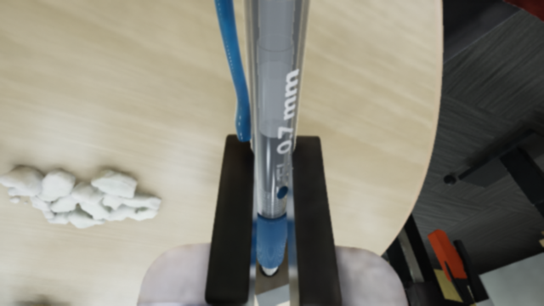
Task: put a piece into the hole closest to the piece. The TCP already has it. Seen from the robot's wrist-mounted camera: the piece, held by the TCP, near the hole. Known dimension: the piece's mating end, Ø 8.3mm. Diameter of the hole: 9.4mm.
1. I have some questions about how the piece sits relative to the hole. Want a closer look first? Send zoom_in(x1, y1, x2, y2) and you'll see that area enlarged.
zoom_in(210, 206, 310, 306)
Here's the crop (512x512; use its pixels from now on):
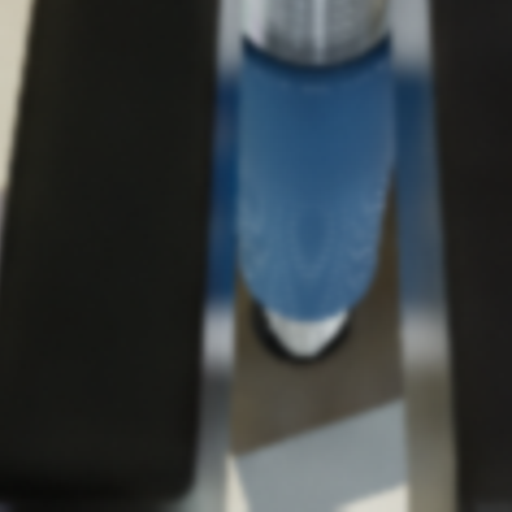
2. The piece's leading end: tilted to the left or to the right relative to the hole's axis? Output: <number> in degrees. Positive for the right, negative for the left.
-3
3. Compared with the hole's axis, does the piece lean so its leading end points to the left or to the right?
left
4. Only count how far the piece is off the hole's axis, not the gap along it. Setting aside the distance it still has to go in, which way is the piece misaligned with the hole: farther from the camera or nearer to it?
Nearer
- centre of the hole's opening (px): (301,309)
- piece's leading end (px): (305,334)
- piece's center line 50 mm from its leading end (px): (306,52)
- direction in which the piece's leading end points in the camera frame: [-0.01, 0.66, 0.75]
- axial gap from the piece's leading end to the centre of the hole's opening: 2.6 mm
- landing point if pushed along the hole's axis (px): (306,344)
